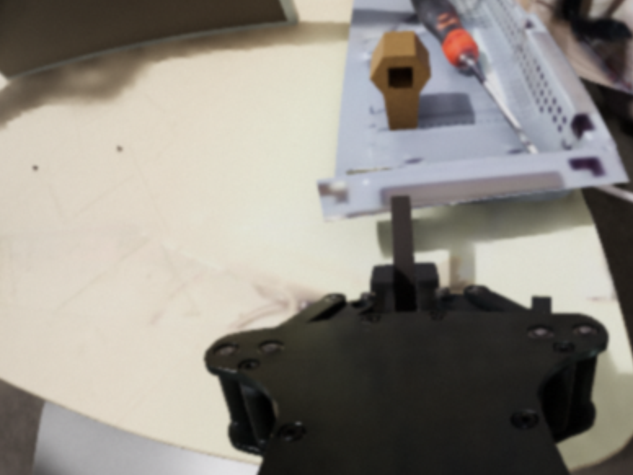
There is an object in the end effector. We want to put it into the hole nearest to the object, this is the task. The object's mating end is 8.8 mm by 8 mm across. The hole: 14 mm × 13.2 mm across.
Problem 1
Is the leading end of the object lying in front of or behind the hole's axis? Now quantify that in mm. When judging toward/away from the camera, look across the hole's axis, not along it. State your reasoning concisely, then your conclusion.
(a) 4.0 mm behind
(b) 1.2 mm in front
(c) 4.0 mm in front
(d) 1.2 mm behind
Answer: Leading end at [400, 201], hole at [400, 78]
Gap along the axis ≈ 81.0 mm
Pushed straight in, it lands at [399, 84]
Its miss has a component of 6.1 px away from the viewer
Scale that way ≈ 1.51 px/mm
Offset = 6.1 / 1.51 = 4.0 mm
Final answer: a

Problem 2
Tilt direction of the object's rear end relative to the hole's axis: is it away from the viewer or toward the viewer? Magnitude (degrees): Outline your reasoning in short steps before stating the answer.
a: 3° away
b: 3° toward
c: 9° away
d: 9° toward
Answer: If it were straight, the object would be seen about 51° from end-on
It's seen about 60° from end-on
Its rear end leans 60 - 51 = 9° away from the viewer, so its leading end points toward the viewer
Final answer: c
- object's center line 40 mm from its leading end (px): [404, 296]
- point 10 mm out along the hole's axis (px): [400, 88]
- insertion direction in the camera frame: [-0.03, -0.78, 0.63]
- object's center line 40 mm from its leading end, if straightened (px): [402, 290]
